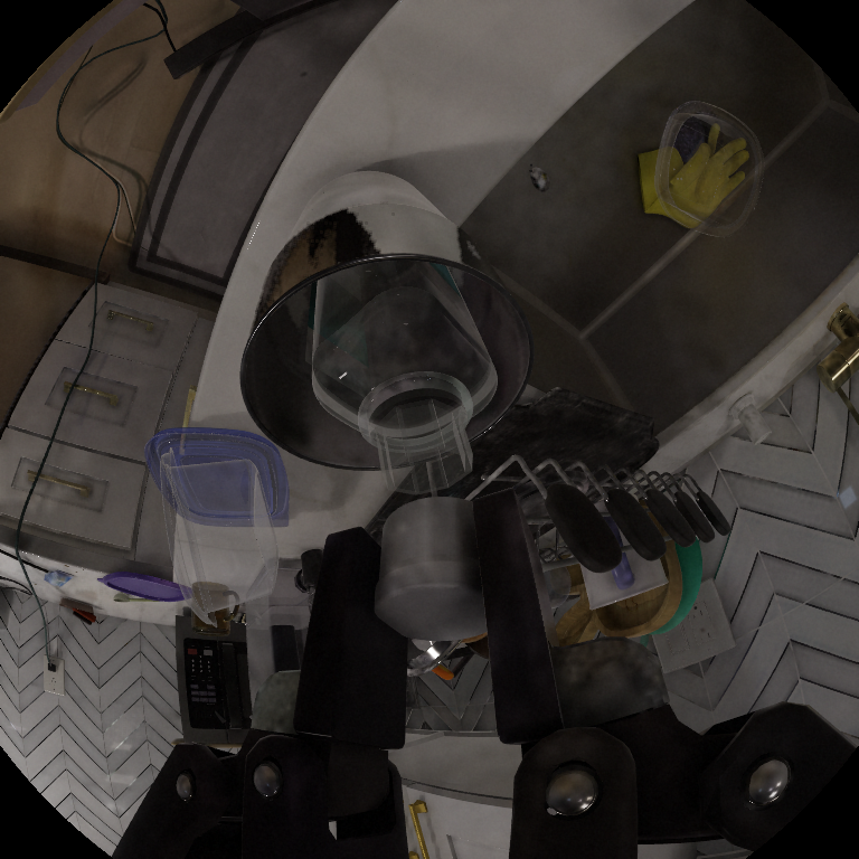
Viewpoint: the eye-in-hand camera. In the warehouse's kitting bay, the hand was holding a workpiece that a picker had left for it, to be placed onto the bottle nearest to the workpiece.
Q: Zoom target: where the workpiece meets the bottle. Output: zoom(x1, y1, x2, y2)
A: zoom(310, 400, 590, 680)
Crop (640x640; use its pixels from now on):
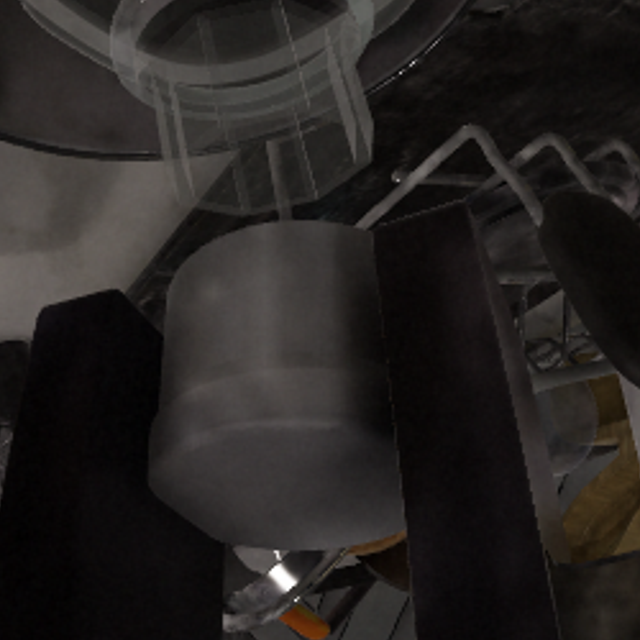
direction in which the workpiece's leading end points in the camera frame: [0.00, -0.59, 0.81]
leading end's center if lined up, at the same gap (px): (295, 264)
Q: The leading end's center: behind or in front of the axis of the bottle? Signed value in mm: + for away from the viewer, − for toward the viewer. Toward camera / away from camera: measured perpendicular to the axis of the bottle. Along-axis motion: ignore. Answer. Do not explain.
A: 10
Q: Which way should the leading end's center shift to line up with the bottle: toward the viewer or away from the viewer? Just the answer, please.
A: toward
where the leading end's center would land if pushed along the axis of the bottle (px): (277, 217)
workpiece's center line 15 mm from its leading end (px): (301, 456)
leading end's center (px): (298, 306)
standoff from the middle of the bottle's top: 9 mm
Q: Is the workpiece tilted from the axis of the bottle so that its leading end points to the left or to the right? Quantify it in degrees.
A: right, 9°
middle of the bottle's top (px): (272, 165)
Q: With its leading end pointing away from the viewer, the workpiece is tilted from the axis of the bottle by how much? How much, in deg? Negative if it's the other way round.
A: 19
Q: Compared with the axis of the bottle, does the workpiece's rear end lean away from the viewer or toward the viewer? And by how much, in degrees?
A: toward, 19°
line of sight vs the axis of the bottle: 62°
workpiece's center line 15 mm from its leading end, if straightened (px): (335, 470)
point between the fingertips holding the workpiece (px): (279, 318)
